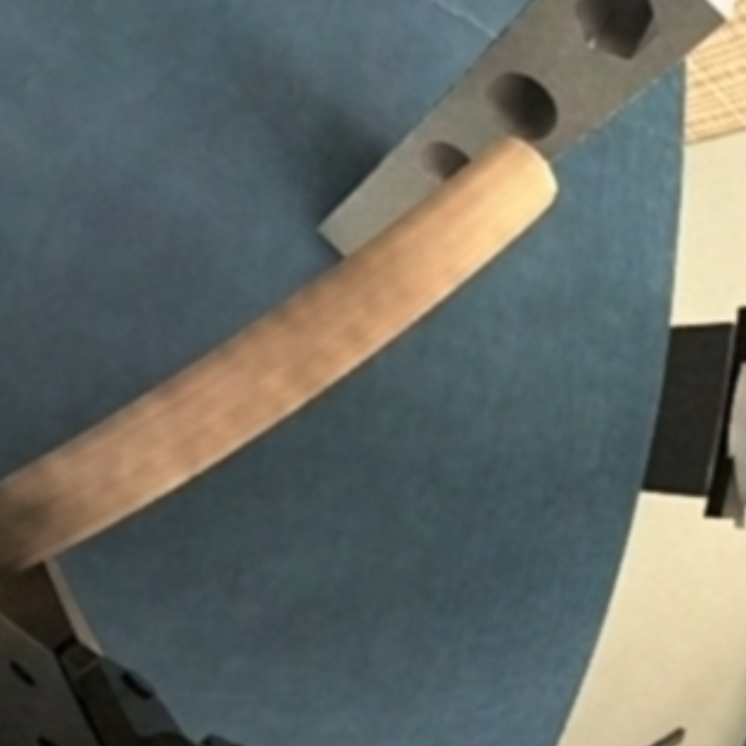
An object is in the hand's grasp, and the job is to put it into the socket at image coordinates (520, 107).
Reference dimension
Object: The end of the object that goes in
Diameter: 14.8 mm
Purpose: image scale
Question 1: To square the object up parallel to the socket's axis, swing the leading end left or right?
left
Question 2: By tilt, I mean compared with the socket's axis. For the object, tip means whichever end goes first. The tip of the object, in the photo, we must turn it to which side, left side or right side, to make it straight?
left
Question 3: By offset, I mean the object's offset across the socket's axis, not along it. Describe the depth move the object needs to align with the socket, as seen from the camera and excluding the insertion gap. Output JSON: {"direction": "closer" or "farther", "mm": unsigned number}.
{"direction": "farther", "mm": 9.9}
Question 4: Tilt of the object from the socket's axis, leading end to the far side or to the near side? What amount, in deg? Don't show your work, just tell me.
near side, 18°
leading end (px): (530, 166)
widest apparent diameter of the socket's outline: 81 px
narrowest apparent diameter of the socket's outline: 59 px
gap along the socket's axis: 21.0 mm
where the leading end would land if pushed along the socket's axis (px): (574, 102)
